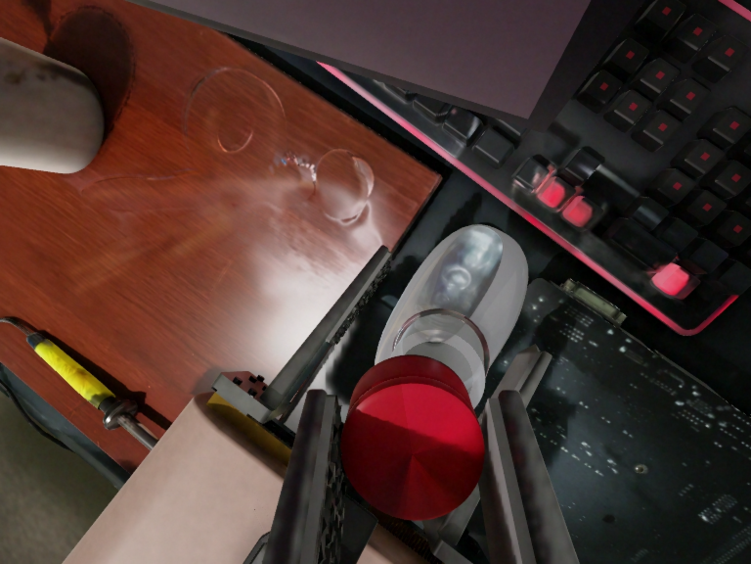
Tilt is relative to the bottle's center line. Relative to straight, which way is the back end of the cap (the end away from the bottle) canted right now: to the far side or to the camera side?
Camera side
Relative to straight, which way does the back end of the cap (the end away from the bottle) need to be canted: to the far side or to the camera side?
Far side
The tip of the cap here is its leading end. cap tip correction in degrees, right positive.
9
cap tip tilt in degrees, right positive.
-9
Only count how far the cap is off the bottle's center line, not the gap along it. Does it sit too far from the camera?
Yes.
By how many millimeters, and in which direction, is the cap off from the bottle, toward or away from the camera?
8.8 mm away from the camera
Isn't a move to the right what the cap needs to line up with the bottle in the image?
Yes
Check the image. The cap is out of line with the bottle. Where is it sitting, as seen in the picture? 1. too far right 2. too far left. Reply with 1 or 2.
2
